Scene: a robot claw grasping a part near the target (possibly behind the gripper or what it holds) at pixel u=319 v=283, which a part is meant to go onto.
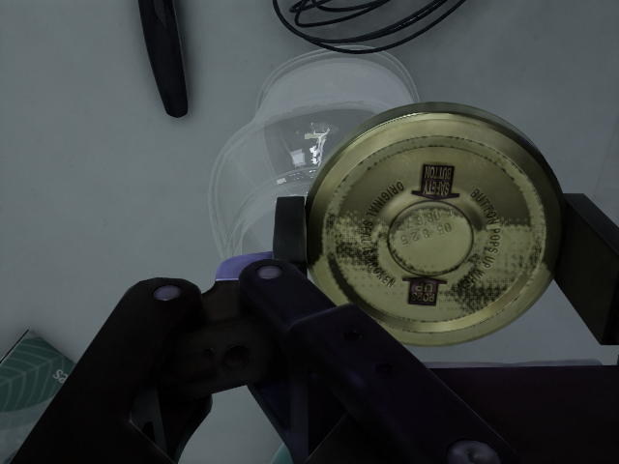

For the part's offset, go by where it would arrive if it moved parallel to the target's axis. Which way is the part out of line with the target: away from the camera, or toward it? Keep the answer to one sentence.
It is out of line toward the camera.
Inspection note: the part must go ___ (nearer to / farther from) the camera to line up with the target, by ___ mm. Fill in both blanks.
Farther from, 21.7 mm
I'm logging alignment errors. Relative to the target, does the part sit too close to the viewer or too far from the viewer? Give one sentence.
It sits too close to the viewer.
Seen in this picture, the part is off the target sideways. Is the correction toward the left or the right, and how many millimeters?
Toward the left, 30.7 mm
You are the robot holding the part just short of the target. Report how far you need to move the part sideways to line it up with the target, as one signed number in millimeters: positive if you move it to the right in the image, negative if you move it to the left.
-30.7 mm
